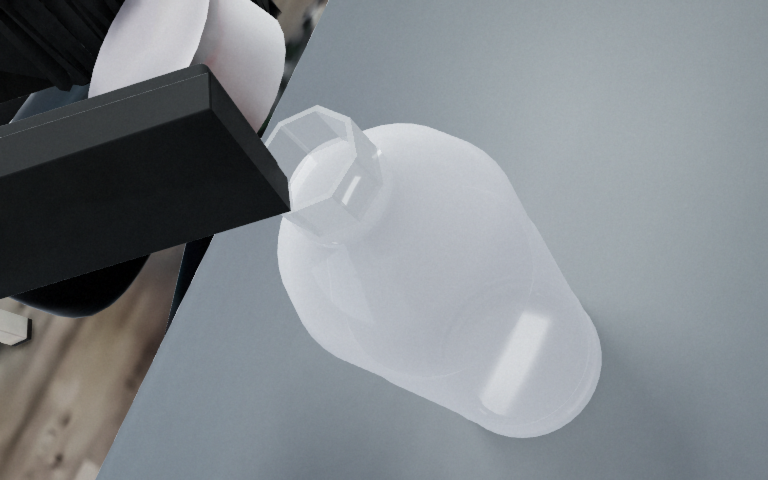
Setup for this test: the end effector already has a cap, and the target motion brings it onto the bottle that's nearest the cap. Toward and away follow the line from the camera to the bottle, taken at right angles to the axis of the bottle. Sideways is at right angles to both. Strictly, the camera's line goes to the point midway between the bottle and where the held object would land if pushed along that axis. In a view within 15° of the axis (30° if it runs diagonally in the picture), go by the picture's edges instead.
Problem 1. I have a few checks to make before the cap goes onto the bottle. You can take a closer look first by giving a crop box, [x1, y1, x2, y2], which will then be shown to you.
[80, 0, 460, 380]
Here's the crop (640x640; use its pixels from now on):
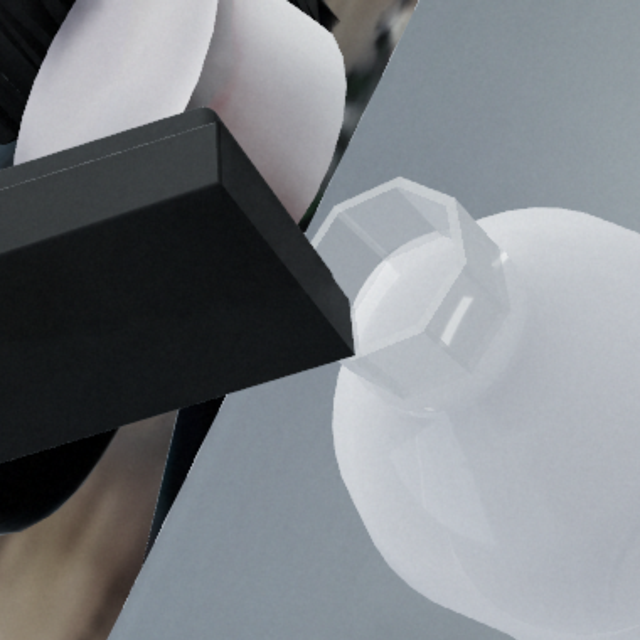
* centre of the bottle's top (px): (376, 265)
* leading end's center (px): (245, 153)
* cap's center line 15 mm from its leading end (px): (122, 86)
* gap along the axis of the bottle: 2.83 cm
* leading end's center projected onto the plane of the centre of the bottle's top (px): (380, 276)
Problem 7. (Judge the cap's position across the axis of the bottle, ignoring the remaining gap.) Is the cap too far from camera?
No
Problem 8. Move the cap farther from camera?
Yes
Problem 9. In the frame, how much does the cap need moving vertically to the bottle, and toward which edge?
0.7 mm, toward the top edge
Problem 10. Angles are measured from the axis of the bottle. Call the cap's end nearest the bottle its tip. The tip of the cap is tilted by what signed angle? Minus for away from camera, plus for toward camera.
+8°
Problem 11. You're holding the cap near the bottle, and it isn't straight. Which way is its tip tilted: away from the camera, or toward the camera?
toward
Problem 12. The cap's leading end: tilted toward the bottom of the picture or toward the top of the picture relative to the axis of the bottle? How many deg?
up, 13°
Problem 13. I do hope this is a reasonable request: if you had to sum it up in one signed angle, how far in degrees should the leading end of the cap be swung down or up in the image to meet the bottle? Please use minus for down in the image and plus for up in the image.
-13°
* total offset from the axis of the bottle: 0.18 cm
